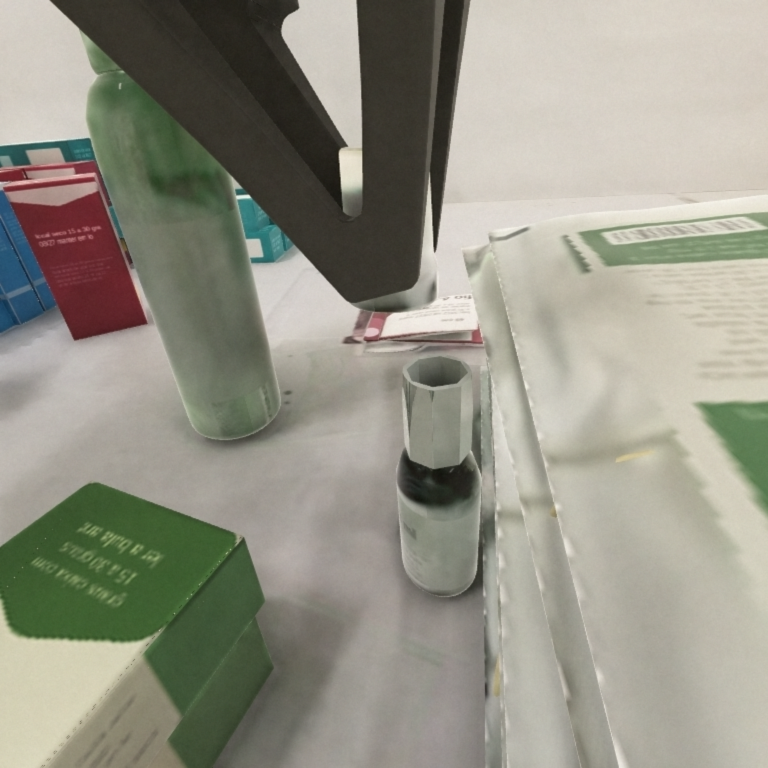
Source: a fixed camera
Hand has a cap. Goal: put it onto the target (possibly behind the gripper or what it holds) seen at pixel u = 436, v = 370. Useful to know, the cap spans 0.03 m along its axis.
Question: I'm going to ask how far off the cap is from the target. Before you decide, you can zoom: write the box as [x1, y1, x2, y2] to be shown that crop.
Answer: [290, 250, 530, 490]
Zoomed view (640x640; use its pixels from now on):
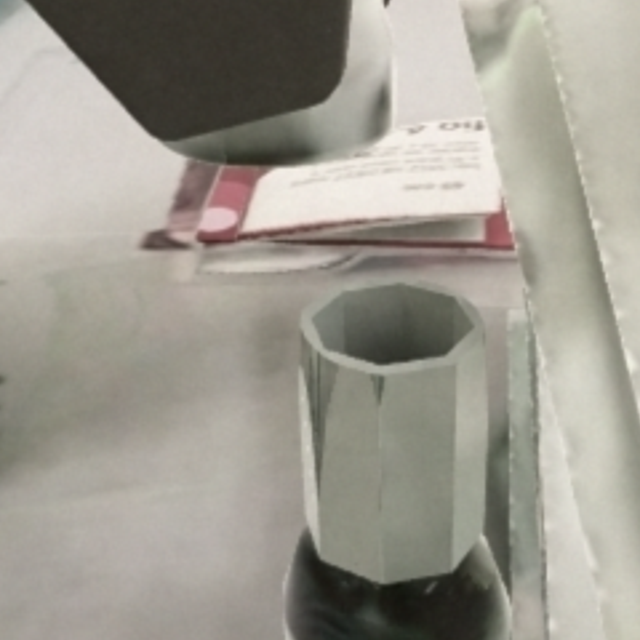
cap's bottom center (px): [271, 125]
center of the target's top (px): [390, 321]
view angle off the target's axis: 60 deg
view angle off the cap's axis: 71 deg
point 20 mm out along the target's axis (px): [388, 106]
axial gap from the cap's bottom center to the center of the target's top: 19 mm
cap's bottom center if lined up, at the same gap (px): [388, 123]
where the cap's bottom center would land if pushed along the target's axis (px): [283, 320]
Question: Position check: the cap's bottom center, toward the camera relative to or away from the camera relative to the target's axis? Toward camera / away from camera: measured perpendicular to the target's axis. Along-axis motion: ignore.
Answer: away
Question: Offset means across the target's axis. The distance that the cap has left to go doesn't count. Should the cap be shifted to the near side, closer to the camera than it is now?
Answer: Yes
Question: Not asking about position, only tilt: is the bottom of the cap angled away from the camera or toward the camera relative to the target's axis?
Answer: toward
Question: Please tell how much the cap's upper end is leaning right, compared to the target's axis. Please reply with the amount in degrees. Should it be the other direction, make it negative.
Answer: 0
